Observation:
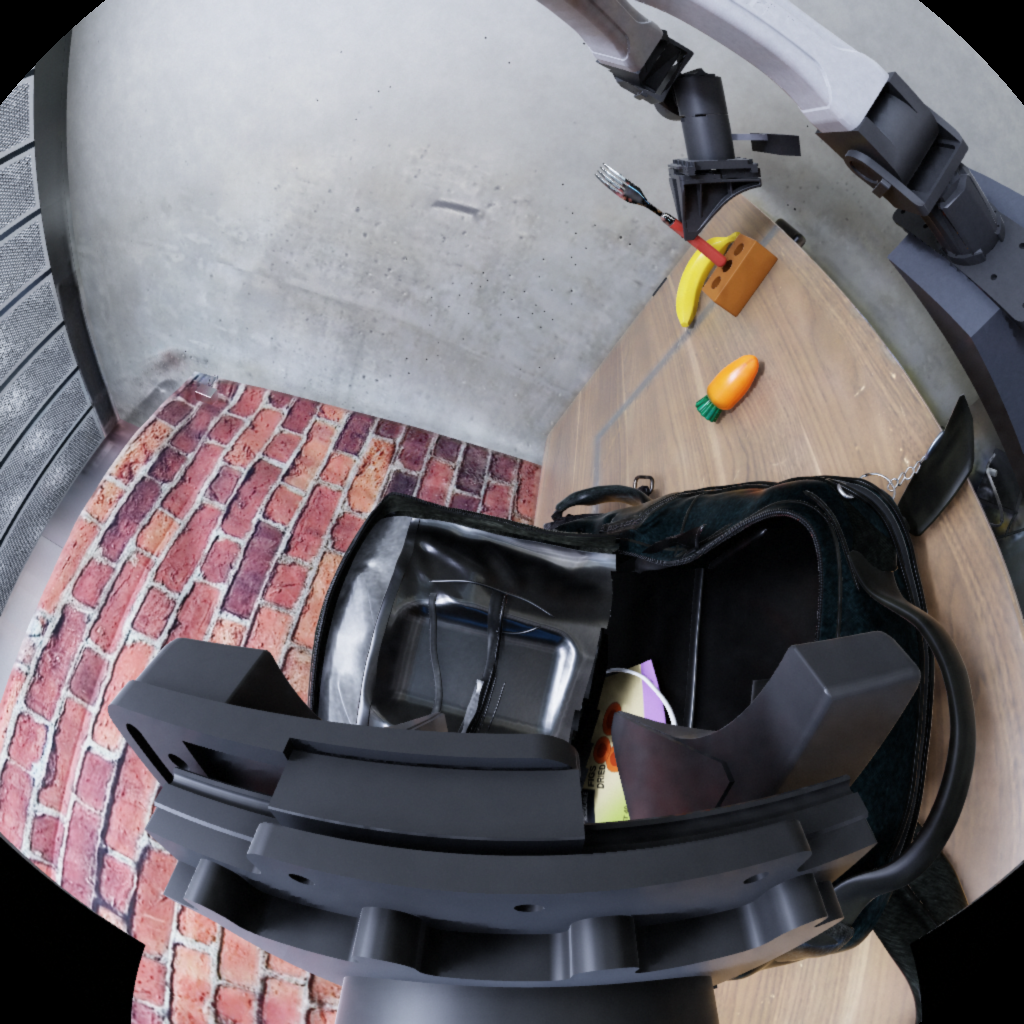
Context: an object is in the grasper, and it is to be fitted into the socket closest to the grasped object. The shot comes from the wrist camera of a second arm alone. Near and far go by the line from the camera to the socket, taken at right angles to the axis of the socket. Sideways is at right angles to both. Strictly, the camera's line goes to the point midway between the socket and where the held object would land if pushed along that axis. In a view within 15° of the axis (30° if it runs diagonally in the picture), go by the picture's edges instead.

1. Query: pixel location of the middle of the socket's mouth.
(727, 266)
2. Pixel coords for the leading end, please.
(724, 264)
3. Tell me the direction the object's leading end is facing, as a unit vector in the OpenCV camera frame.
[0.85, 0.45, 0.26]
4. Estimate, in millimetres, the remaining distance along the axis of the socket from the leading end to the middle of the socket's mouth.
4.5 mm
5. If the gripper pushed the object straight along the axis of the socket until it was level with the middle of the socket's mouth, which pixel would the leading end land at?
(727, 266)
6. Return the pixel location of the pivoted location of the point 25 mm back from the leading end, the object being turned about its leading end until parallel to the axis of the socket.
(709, 253)
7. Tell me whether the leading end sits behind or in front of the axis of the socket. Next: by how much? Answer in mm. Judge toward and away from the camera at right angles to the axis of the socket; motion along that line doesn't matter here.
Can't tell exactly from this view: probably between 4.0 mm in front and 9.0 mm behind. A closer look or another angle would help.
